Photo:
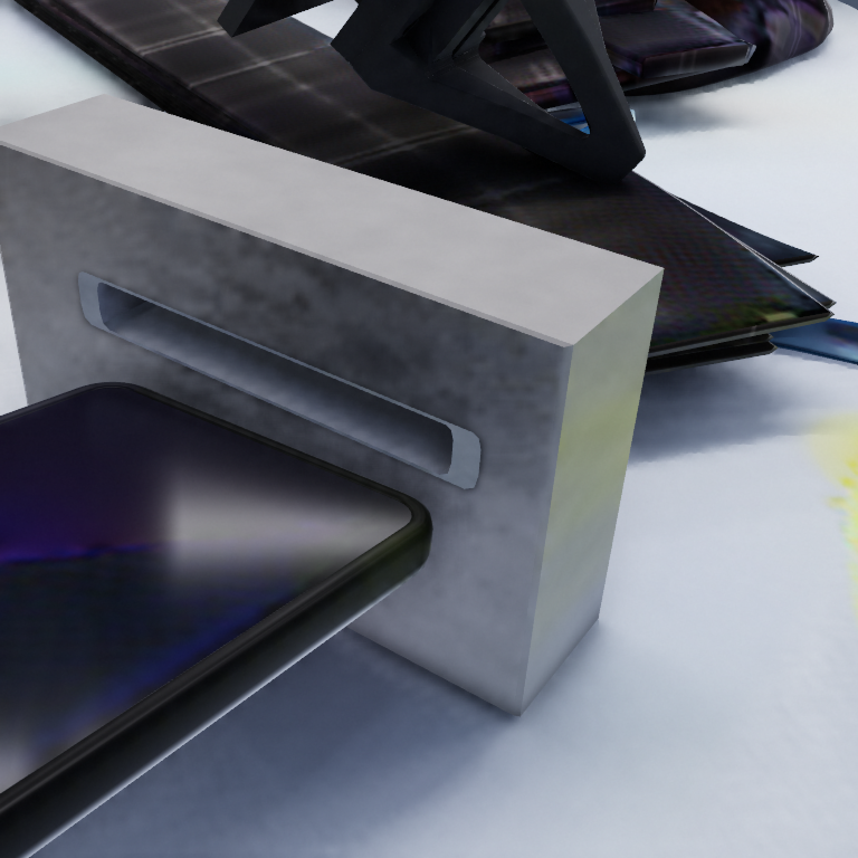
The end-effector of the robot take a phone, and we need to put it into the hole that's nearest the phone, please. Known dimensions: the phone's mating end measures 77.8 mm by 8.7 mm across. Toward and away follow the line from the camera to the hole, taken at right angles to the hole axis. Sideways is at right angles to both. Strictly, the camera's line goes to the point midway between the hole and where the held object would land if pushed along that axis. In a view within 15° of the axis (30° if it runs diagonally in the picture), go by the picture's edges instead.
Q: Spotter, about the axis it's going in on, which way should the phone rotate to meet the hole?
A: Clockwise
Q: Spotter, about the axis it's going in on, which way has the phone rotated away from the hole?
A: Counterclockwise
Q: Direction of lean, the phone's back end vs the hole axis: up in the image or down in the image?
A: Up
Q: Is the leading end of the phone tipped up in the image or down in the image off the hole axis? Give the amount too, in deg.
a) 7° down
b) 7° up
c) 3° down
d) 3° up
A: a
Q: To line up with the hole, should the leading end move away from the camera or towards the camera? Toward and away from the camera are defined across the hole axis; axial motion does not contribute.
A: Towards
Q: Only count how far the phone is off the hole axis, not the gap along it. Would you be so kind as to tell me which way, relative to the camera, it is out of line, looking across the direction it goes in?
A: Away from the camera
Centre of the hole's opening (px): (260, 372)
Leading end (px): (269, 455)
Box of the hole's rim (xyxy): [99, 282, 453, 473]
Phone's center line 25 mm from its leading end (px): (164, 507)
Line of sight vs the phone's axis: 48°
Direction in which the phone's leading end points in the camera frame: [0.56, -0.31, 0.77]
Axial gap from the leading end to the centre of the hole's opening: 3.5 mm
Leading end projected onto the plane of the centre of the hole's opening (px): (281, 446)
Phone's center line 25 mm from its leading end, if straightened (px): (167, 527)
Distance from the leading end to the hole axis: 14.4 mm
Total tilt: 8°
